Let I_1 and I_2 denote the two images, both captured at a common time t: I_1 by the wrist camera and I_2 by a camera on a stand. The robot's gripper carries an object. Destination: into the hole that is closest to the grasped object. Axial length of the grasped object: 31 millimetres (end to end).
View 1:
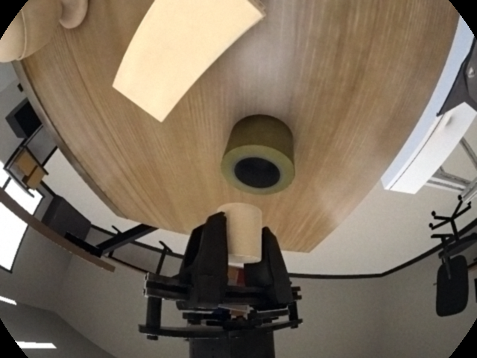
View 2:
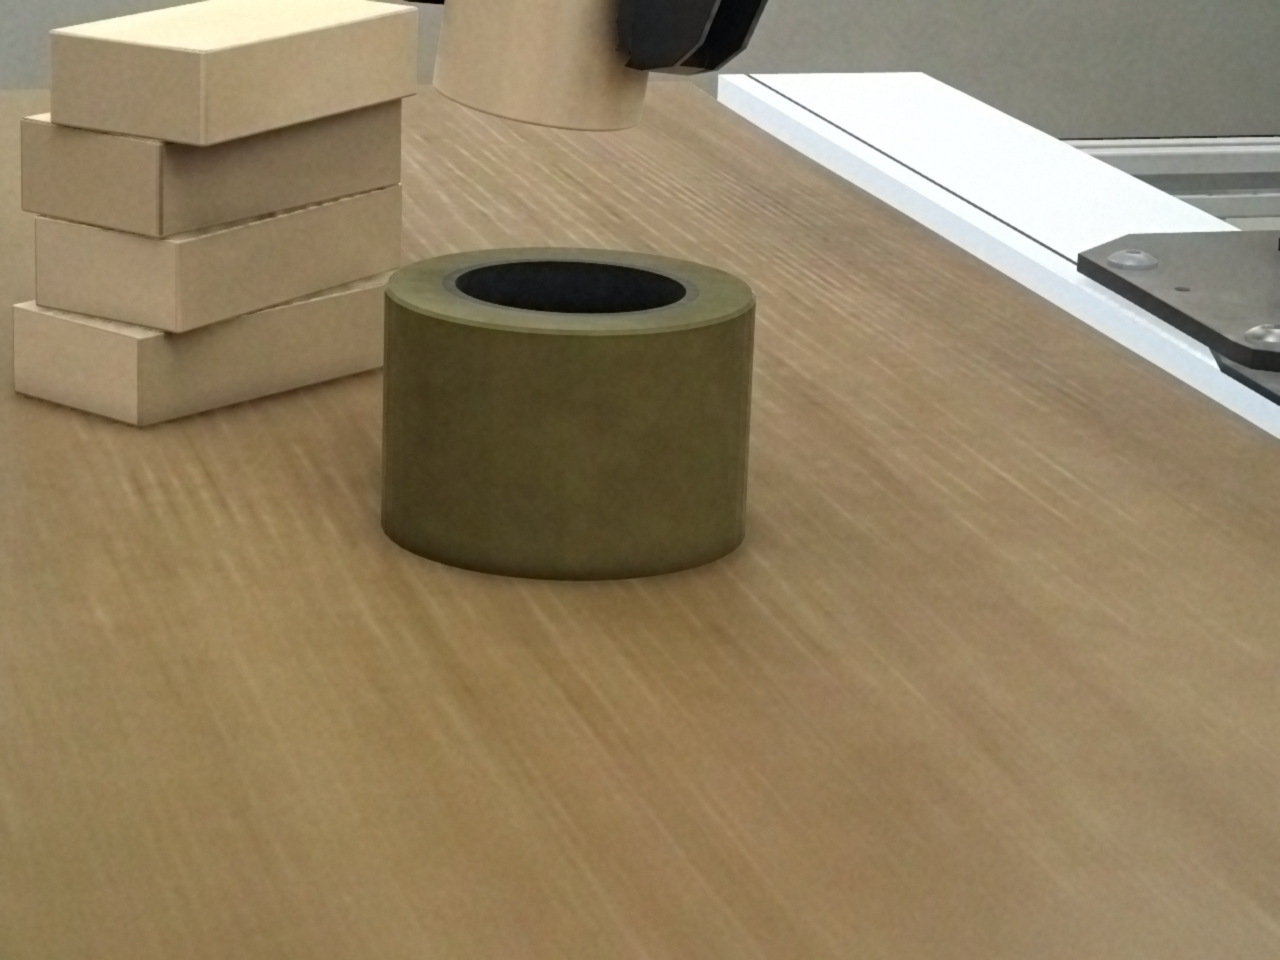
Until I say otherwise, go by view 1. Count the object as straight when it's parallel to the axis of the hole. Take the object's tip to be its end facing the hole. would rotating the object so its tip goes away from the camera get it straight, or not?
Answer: yes
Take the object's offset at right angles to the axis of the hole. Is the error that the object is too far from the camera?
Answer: Yes
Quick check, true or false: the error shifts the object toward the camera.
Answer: False
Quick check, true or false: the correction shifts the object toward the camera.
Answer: True
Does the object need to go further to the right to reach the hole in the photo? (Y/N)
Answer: Y
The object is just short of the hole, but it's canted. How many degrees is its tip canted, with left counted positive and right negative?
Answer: +7°
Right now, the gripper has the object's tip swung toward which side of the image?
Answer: Left
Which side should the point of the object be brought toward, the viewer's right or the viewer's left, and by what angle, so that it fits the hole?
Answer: The viewer's right, 7°
